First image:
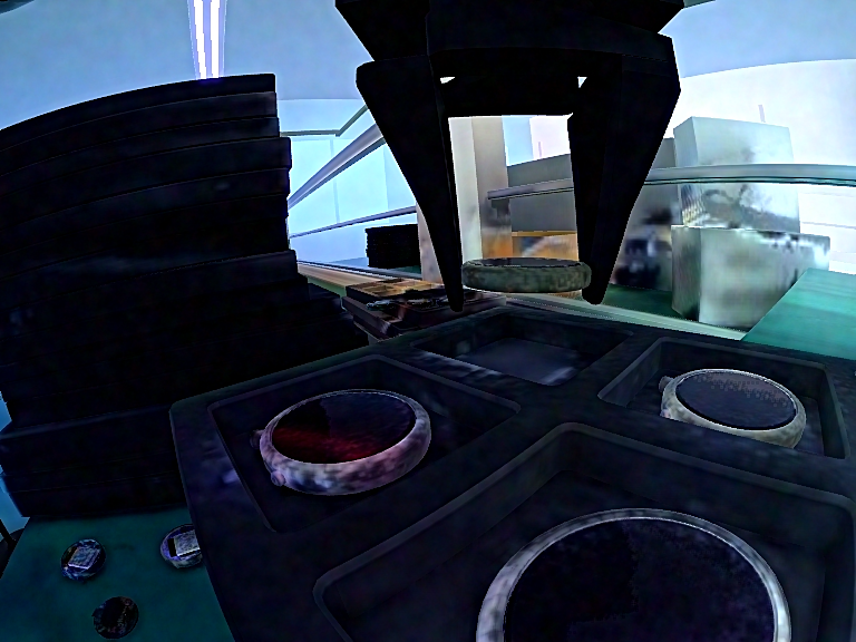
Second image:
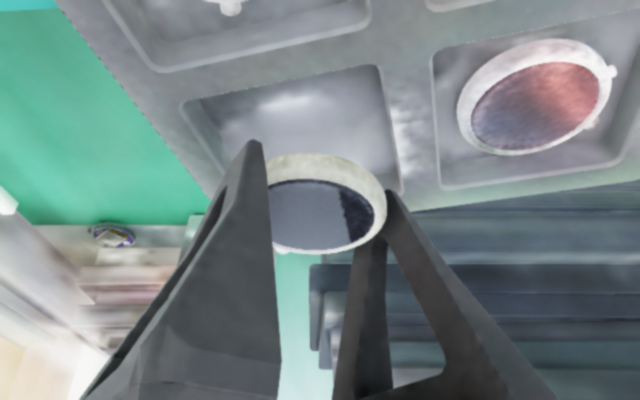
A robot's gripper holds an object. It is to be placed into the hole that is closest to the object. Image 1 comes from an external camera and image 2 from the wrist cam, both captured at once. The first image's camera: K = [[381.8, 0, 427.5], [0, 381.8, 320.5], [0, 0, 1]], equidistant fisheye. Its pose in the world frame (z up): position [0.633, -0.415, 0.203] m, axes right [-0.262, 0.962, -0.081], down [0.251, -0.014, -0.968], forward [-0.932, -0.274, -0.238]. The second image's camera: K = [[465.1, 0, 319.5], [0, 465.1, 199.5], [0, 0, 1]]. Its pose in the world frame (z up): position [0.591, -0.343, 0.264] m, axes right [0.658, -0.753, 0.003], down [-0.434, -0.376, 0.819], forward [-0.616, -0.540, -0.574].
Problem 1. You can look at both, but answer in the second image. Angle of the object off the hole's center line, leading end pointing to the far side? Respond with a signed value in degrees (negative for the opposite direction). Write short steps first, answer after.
Leading end at (311, 197)
10 mm back along its center line: (309, 224)
If it were straight, that would be at (311, 225)
The difference has a component of 0.3 px to the near side
At about 1.79 px/mm, that's 0.3 / 1.79 = 0.2 mm
Its back end leans asin(0.2 / 10) = 1° that way, so its leading end points to the far side
Answer: 1

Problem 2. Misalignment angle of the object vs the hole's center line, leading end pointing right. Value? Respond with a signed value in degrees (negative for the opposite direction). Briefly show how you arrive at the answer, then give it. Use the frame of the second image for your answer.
Leading end at (311, 197)
10 mm back along its center line: (309, 224)
If it were straight, that would be at (311, 225)
The difference has a component of 1.4 px left
At about 3.39 px/mm, that's 1.4 / 3.39 = 0.4 mm
Its back end leans asin(0.4 / 10) = 2° that way, so its leading end points right
Answer: 2

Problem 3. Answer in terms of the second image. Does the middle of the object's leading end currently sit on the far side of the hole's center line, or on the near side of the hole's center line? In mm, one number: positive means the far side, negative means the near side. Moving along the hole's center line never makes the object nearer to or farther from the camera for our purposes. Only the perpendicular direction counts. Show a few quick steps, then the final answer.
The second image: leading end at (311, 197), hole at (304, 155)
The first image: leading end at (525, 285), hole at (524, 338)
Let g be the gap along the axis, d the offset away from the second image's camera, and s the offset to the right in the second image
s ≈ 2.6 mm
In the second image it looks 12.7 mm out along the axis: 0.76 g + 0.65 d - 0.01 s = 12.7
In the first image it looks 0.8 mm across the axis (right is positive): -0.61 d - 0.79 s = 0.8
Solving: g = 20.7 mm, d = -4.7 mm
Answer: -4.7
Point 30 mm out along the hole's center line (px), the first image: (521, 257)
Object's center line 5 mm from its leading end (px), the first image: (525, 271)
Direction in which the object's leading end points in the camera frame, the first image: [0.04, 0.97, 0.24]
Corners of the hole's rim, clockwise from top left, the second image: (174, 103), (379, 61), (404, 196), (253, 218)
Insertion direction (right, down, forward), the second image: [0.00, -0.82, 0.57]
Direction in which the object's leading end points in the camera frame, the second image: [0.04, -0.81, 0.59]
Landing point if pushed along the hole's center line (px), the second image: (311, 147)
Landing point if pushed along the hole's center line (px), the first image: (526, 342)

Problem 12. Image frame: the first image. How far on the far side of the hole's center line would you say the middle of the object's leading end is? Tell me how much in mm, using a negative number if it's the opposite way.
-5.3

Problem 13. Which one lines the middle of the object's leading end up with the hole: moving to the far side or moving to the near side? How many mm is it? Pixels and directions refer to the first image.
Far side, 5.3 mm

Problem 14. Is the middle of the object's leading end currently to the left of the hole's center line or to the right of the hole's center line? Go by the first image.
Right

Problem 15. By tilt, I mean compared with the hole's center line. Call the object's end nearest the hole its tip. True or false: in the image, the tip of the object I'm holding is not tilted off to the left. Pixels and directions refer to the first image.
False

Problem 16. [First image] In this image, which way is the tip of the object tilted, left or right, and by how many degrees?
Left, 2 degrees
